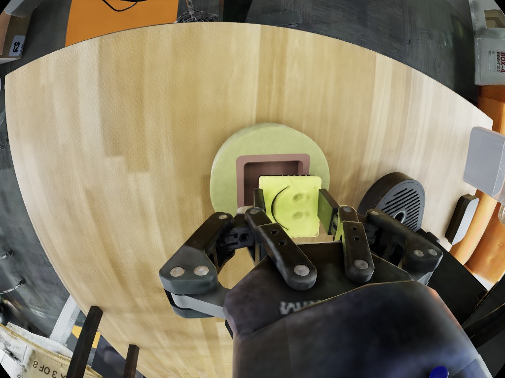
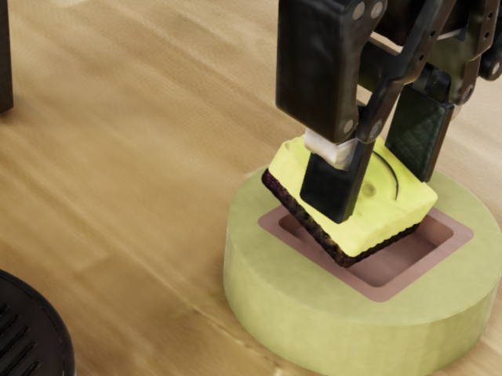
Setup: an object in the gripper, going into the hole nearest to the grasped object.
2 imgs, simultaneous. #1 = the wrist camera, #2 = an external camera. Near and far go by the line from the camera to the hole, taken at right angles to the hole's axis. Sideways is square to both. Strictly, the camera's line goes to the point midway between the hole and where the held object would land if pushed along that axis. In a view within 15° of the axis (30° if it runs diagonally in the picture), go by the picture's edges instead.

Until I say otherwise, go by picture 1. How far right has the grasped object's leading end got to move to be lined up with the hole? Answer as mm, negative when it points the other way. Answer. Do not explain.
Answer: -4.1

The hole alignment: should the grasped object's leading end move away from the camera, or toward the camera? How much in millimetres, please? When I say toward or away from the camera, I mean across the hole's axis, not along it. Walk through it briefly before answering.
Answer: Picture 1: leading end at (286,203), hole at (273,189)
Picture 2: leading end at (339,204), hole at (366,227)
Let g be the gap along the axis, d the offset away from picture 1's camera, and s the offset to the right in picture 1
s ≈ 4.1 mm
In picture 1 it looks 16.4 mm out along the axis: 0.47 g + 0.88 d - 0.02 s = 16.4
In picture 2 it looks 7.1 mm out along the axis: 0.79 g + 0.03 d - 0.62 s = 7.1
Solving: g = 11.7 mm, d = 12.5 mm
Final answer: toward, 12.5 mm

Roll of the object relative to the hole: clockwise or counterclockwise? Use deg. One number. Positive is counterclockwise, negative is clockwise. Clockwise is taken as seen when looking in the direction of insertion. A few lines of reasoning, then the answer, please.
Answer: Across its leading end, its midline runs from (257,203) to (314,202)
Matched to the hole, that would run from (257,204) to (314,202)
So it's rolled about 1° clockwise
Final answer: -1

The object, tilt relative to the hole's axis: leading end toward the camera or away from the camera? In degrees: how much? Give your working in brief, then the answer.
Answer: If it were straight, the object would be seen about 33° from end-on
It's seen about 14° from end-on
Its rear end leans 33 - 14 = 19° toward the camera, so its leading end points away from the camera
Final answer: away, 19°
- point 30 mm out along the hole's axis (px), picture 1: (282,205)
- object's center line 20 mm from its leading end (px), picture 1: (290,208)
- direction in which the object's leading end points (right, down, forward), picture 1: [0.00, -0.12, 0.99]
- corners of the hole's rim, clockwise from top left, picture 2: (274,222), (357,172), (458,232), (377,290)
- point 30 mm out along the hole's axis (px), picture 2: (377,169)
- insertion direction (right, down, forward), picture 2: [-0.08, 0.80, 0.60]
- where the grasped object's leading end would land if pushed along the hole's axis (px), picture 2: (335,227)
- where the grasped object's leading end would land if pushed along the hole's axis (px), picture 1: (283,197)

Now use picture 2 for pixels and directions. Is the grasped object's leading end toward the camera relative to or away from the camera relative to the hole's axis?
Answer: toward

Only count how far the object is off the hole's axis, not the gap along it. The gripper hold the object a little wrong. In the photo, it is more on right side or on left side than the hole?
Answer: Left side

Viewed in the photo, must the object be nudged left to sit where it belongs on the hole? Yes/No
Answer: No
